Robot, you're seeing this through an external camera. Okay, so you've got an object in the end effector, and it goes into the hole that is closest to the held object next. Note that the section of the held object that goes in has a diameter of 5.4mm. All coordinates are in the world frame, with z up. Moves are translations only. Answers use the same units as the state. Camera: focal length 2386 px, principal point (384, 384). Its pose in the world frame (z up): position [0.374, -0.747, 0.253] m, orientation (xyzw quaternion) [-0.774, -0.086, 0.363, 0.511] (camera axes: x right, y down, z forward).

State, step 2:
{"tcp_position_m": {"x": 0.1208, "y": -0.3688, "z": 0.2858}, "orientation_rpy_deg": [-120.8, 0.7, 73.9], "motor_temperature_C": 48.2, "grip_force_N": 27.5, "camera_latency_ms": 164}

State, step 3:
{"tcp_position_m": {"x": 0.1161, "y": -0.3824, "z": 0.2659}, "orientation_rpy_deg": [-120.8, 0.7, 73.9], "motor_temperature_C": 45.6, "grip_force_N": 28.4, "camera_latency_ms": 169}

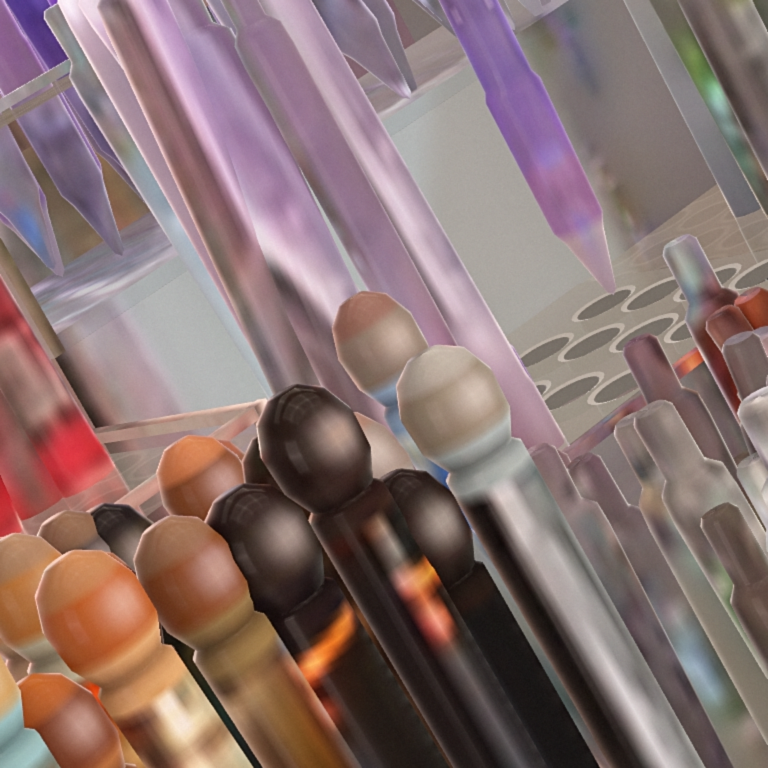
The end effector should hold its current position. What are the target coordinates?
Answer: {"x": 0.1161, "y": -0.3824, "z": 0.2659}

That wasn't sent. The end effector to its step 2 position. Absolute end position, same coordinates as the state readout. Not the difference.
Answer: {"x": 0.1208, "y": -0.3688, "z": 0.2858}

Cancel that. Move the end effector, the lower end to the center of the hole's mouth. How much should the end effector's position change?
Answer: {"x": -0.0024, "y": -0.0010, "z": -0.0007}
